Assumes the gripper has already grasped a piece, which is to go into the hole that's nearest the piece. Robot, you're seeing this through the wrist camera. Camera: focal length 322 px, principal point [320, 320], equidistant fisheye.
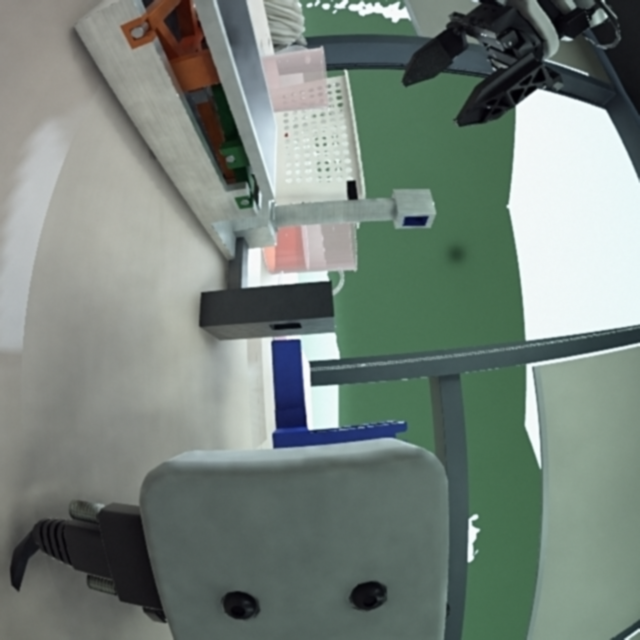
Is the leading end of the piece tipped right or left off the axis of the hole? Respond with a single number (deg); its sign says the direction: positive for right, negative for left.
-1
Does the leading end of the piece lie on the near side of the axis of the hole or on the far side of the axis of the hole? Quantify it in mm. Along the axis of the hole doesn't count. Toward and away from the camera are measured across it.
Hard to tell from this view: somewhere between 3 mm to the near side and 7 mm to the far side. A closer look or another angle would help.
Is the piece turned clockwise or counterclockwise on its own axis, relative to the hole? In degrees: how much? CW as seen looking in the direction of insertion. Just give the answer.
clockwise, 7°
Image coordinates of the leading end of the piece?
[286, 341]
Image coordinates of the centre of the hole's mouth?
[285, 326]
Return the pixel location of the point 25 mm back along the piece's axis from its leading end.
[288, 381]
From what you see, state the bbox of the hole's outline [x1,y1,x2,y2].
[268, 322, 302, 330]
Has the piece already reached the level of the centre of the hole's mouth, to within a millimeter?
no
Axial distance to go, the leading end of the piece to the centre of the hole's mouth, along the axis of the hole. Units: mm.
9 mm
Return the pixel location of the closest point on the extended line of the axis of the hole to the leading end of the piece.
[286, 341]
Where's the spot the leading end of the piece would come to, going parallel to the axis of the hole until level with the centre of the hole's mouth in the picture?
[285, 326]
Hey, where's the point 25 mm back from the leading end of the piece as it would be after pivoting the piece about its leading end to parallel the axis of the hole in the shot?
[287, 381]
